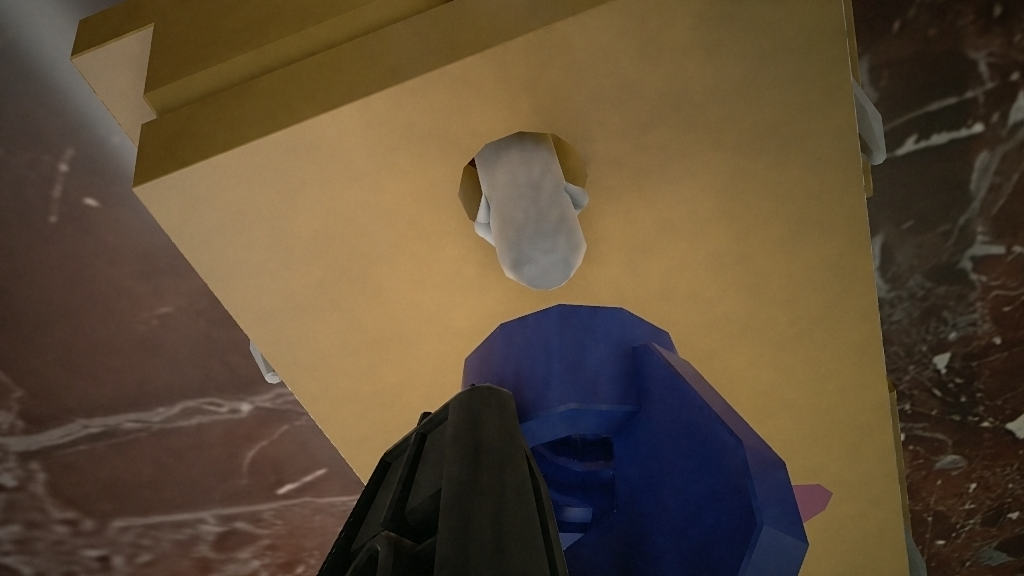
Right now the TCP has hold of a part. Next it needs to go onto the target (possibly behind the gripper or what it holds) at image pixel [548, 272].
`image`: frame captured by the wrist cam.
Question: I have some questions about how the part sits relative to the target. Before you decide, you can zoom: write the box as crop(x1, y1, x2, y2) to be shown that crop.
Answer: crop(280, 56, 800, 576)
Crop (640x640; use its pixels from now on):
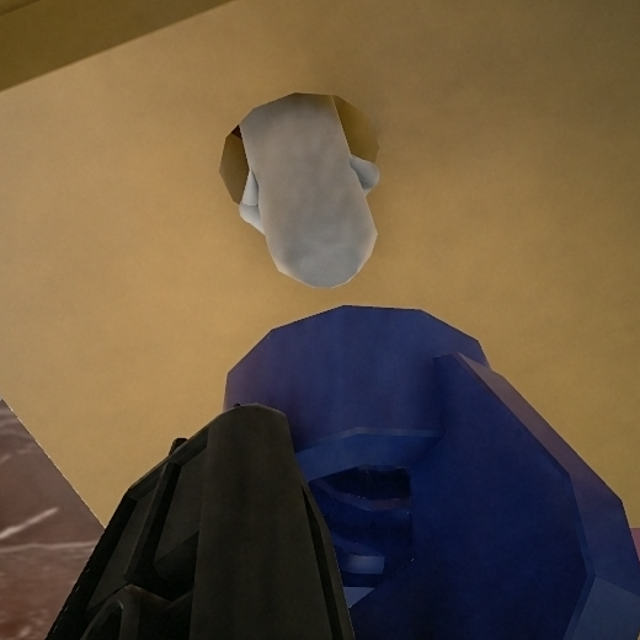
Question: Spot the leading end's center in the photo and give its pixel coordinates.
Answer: (358,400)
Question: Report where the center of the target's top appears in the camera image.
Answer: (330,266)
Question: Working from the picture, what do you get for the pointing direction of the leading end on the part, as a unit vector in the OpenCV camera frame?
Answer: [-0.04, -0.68, 0.73]
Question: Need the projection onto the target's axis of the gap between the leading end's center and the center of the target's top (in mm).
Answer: 12.1 mm
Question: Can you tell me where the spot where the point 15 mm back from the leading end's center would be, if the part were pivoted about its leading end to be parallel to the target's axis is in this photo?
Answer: (403,560)
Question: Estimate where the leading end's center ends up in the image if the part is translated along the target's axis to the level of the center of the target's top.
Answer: (329,293)
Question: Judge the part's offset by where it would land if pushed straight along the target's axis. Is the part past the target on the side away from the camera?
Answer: Yes
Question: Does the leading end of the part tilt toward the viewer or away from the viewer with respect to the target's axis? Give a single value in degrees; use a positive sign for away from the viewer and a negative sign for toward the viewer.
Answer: 2
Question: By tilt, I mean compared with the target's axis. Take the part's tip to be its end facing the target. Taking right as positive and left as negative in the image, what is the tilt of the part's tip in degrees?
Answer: 7°
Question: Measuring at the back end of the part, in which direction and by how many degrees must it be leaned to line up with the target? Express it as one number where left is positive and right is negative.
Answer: -7°
